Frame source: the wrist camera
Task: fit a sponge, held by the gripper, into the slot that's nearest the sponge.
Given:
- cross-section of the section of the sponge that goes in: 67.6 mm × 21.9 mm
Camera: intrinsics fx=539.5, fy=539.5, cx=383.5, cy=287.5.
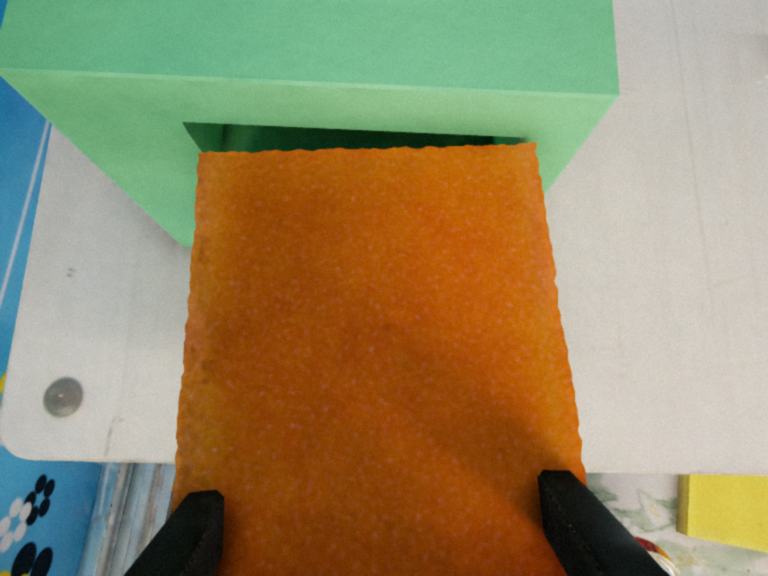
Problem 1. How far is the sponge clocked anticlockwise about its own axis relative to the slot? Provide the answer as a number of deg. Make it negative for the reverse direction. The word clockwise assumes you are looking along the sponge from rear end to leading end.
0
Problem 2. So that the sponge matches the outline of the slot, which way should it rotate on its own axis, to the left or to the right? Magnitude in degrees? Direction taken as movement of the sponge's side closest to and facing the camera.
0°
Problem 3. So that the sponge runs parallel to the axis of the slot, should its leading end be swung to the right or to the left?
right
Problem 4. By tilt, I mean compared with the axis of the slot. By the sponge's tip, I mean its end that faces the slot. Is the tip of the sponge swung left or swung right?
It's swung left.
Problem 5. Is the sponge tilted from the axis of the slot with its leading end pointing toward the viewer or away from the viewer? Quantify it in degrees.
away, 2°
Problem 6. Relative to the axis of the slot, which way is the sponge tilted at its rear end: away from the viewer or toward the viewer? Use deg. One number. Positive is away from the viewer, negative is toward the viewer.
-2
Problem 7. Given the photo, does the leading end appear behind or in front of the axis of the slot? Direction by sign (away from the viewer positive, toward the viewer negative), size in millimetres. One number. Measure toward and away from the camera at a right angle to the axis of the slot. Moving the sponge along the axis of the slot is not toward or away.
-2.1
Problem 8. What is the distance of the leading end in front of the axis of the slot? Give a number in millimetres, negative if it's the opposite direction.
2.1
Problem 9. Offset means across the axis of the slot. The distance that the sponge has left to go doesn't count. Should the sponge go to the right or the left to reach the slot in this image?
The left
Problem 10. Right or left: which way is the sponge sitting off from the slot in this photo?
right
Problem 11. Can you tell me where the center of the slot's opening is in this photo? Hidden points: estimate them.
(353, 156)
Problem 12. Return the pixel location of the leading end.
(368, 171)
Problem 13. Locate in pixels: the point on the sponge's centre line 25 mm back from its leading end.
(372, 281)
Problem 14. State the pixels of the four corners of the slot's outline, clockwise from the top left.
(181, 121), (521, 136), (496, 185), (214, 173)
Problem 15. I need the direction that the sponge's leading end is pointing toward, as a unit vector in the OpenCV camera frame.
[-0.04, -0.96, 0.28]
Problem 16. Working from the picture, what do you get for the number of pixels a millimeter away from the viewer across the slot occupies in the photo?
2.2
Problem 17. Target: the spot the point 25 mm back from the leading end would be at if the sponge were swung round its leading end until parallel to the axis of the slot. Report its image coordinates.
(363, 283)
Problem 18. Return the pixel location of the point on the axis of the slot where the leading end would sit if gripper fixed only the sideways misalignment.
(352, 174)
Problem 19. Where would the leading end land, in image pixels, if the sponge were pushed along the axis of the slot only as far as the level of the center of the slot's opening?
(369, 153)
